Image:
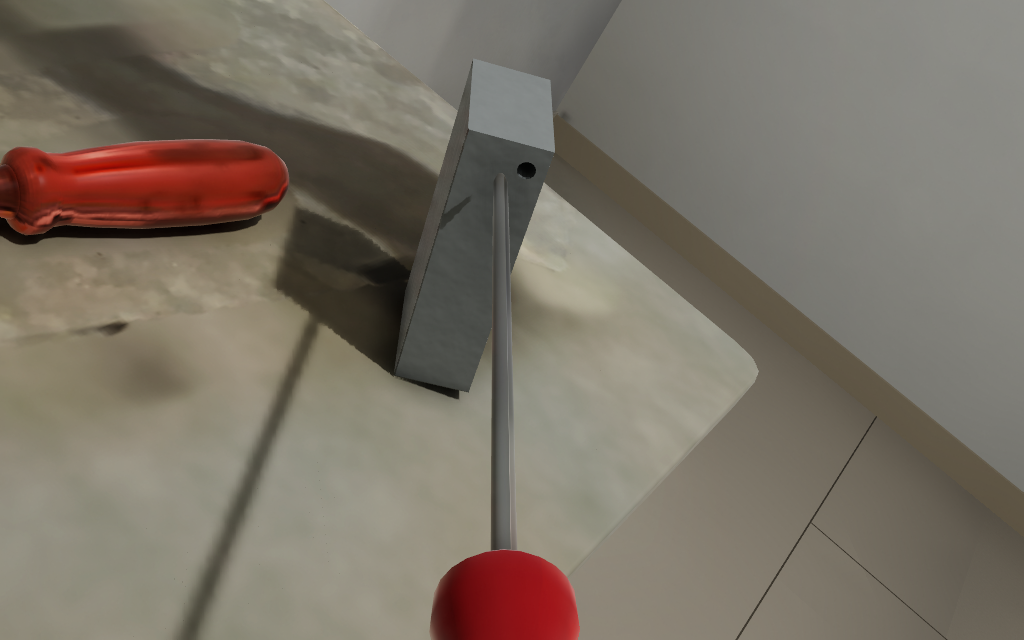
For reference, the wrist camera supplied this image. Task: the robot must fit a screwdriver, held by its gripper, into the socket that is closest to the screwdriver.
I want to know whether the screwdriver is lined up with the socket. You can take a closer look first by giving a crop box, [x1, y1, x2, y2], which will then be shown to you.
[450, 120, 560, 230]
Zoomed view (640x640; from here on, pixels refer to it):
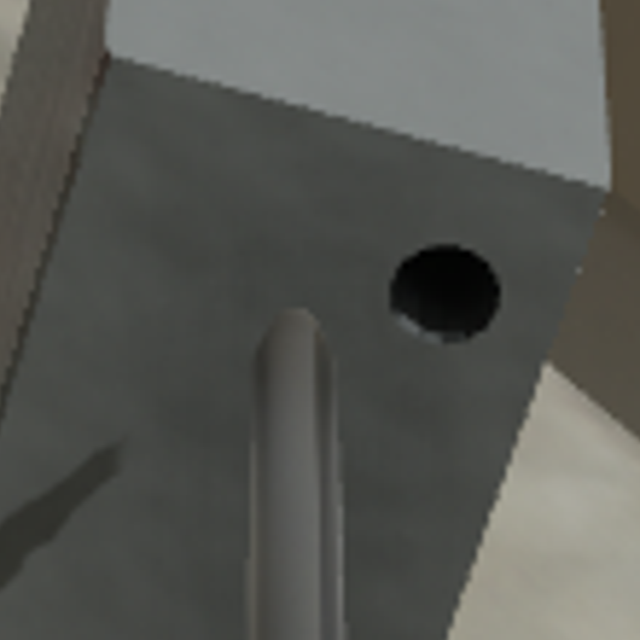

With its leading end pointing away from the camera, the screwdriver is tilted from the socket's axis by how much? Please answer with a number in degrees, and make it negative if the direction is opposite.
7

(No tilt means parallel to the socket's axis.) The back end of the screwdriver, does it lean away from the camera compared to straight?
No

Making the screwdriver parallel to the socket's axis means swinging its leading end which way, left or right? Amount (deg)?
1° right

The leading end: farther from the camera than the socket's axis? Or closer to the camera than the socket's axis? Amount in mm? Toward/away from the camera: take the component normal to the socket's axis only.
0.5 mm closer

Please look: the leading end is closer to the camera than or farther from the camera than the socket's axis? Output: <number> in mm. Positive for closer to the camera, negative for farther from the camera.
0.5

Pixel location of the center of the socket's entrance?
(444, 295)

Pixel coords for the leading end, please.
(293, 317)

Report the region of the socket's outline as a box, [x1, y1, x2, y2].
[389, 245, 499, 344]

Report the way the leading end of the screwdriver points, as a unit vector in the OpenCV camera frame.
[-0.01, -0.49, 0.87]

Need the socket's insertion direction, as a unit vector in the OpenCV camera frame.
[0.00, -0.59, 0.80]

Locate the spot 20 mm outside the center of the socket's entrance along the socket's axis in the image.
(448, 506)

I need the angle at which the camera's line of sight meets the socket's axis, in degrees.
29

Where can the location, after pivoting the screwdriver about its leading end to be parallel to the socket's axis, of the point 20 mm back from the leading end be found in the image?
(289, 532)

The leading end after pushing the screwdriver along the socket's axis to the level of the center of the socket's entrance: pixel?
(293, 286)
